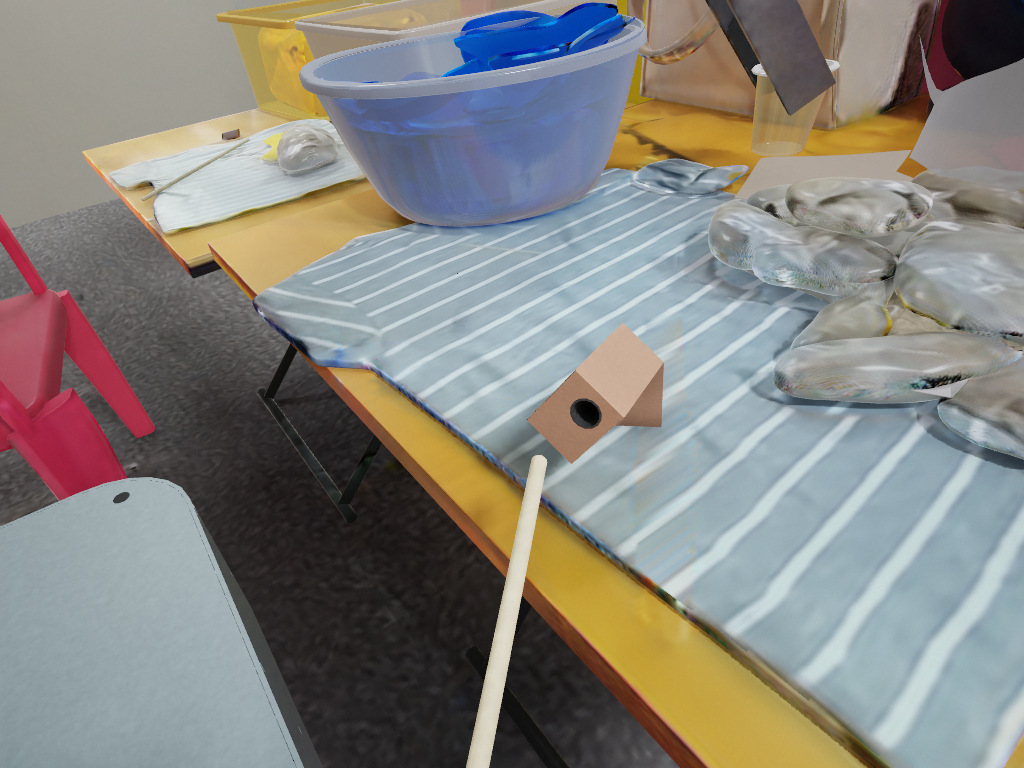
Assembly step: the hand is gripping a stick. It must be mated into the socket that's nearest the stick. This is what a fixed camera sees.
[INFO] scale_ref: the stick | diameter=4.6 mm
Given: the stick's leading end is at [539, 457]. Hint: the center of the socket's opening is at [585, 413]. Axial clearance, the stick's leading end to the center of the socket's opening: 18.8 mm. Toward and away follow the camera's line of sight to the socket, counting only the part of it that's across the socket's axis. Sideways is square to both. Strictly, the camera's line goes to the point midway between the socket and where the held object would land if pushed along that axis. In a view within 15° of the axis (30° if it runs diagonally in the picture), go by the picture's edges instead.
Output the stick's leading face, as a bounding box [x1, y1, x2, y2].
[532, 452, 547, 462]

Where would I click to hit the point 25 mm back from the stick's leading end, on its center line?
[525, 531]

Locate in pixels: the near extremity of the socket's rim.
[593, 404]

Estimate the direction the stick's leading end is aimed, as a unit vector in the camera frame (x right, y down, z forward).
[0.19, -0.70, 0.69]

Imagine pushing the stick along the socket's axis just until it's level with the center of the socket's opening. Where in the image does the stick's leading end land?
[564, 429]

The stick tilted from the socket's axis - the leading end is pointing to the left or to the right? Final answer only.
Left

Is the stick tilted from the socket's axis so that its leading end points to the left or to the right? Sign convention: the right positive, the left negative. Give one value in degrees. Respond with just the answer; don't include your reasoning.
-23

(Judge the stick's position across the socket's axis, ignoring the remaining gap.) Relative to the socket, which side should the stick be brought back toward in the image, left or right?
Right

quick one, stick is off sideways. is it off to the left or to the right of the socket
to the left

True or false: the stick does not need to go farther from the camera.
True

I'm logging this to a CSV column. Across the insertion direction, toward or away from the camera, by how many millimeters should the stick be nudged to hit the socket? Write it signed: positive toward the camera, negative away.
9.7

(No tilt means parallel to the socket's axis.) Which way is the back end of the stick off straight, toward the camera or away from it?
Away from the camera, by 10°.

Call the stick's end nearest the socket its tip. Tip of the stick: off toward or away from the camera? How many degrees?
Toward, 10°
